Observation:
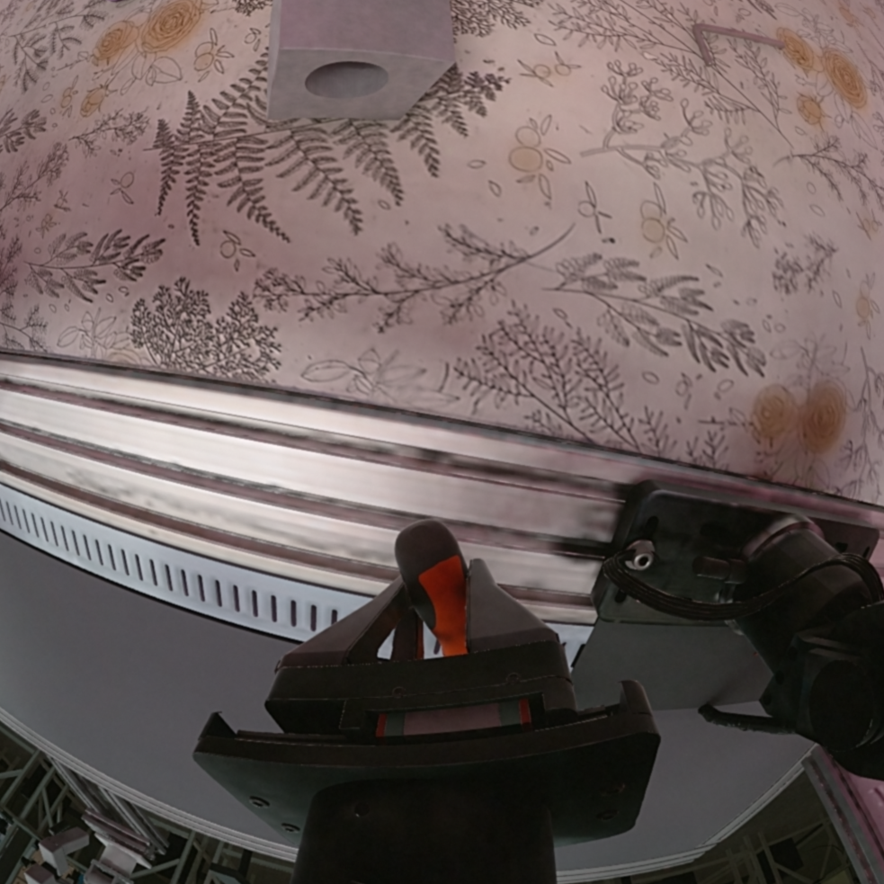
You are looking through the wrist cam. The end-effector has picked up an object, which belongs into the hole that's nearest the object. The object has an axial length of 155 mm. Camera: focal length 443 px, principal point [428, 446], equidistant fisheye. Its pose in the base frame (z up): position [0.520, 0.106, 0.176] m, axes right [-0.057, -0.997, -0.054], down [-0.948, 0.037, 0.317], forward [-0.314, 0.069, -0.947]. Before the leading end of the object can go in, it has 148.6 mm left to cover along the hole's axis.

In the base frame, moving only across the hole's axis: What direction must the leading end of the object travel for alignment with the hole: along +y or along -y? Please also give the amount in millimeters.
+y, 14.2 mm
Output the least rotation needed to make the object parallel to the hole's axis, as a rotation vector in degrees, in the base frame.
[0, 9, -12]
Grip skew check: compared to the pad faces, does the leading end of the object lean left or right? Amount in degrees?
Left, 0.9°
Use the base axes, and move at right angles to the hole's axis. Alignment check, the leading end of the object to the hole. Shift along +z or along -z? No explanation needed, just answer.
-z
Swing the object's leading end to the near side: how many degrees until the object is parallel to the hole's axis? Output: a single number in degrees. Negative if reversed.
-7.3
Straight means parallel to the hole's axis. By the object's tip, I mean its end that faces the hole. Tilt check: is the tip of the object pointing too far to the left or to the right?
left
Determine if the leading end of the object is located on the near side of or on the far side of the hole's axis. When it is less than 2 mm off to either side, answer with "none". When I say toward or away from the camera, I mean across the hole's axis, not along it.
Near side
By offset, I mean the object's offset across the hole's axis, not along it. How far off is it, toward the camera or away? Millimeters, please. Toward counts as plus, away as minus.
+6.5 mm
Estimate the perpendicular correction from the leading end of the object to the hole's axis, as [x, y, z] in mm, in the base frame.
[0.0, 14.2, -4.2]
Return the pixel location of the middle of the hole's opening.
[346, 81]
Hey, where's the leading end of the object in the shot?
[419, 531]
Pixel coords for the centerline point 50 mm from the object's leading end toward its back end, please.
[454, 624]
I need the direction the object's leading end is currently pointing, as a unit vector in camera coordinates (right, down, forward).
[-0.26, -0.86, -0.44]
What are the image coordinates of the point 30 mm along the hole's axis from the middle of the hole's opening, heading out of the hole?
[349, 162]
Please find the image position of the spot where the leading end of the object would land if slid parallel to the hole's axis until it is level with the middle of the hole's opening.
[390, 69]
